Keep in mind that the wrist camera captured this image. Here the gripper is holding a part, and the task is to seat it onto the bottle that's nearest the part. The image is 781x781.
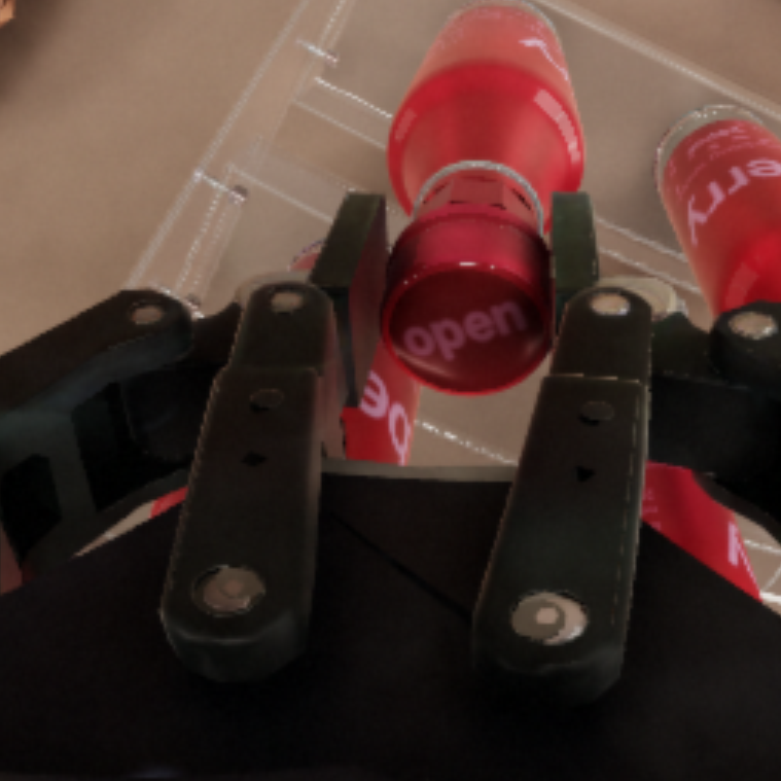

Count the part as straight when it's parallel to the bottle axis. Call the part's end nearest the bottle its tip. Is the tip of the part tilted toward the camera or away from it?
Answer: toward
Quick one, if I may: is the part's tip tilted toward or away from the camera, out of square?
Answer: Toward
